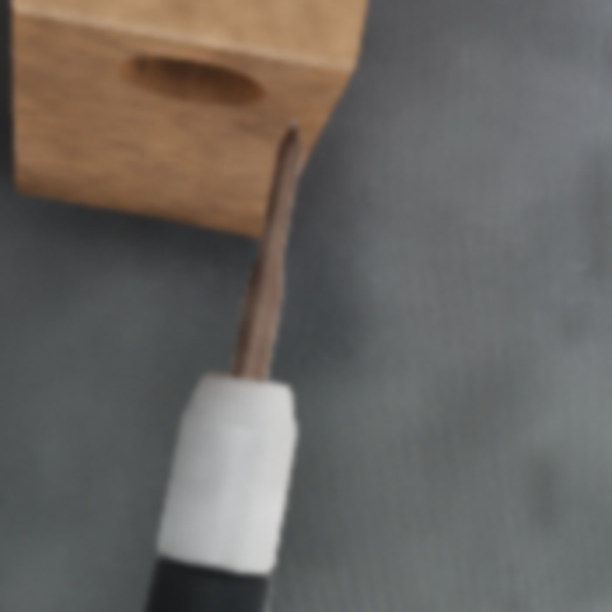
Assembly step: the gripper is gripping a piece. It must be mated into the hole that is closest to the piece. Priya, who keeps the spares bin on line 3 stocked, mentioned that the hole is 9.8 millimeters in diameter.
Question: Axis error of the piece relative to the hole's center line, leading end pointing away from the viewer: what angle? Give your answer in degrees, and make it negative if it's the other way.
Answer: -10.4
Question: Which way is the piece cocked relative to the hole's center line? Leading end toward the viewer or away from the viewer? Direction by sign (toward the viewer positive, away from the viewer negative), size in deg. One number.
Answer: 10.4
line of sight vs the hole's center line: 75.3 deg
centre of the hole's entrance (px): [190, 81]
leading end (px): [295, 117]
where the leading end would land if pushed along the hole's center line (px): [296, 115]
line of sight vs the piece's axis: 86.1 deg
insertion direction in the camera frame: [0.16, -0.98, -0.08]
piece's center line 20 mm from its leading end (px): [239, 423]
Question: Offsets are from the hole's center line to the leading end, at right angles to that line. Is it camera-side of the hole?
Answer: No.
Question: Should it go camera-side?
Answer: Yes.
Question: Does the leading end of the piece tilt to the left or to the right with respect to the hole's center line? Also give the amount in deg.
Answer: right, 0.6 deg
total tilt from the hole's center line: 10.5 deg
